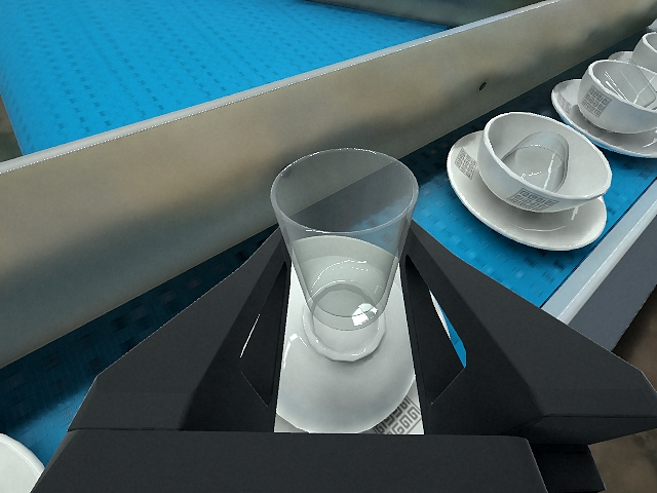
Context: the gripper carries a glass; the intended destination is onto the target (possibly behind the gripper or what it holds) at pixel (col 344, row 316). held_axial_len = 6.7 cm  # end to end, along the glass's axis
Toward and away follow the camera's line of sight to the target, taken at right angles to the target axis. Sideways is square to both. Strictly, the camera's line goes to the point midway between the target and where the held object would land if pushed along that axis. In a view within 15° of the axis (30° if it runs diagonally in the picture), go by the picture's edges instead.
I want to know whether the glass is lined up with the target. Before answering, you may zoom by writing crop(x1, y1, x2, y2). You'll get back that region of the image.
crop(230, 110, 550, 430)
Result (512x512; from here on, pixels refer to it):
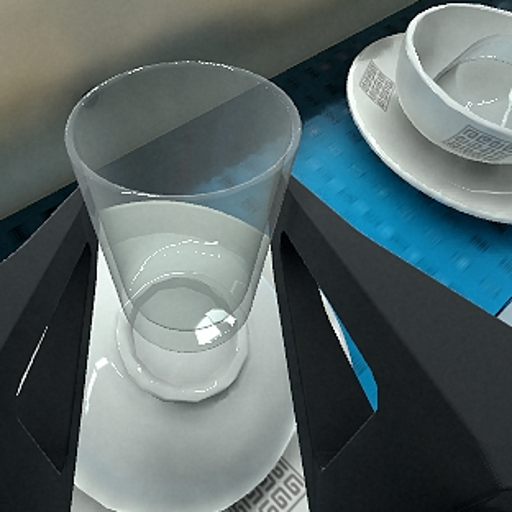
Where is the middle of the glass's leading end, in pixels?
[186, 296]
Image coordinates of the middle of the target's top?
[183, 330]
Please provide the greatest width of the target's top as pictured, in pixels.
138
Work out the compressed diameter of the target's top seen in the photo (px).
129
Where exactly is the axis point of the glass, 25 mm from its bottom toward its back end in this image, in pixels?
[184, 245]
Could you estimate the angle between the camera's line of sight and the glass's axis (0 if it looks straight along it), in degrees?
33
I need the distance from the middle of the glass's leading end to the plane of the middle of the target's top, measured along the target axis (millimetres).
15.9
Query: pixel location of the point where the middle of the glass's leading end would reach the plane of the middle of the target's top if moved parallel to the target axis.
[179, 312]
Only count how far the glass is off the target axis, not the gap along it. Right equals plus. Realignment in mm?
3.7 mm
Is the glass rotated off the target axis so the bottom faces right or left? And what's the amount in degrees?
13° right
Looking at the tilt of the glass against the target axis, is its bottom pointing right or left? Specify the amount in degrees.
13° right
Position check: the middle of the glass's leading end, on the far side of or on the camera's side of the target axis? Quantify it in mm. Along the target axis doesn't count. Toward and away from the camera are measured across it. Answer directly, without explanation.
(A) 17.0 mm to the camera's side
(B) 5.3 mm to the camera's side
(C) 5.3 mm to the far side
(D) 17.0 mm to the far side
C
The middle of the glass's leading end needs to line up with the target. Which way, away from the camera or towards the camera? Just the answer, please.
towards
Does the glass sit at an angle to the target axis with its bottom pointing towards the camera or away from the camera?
towards
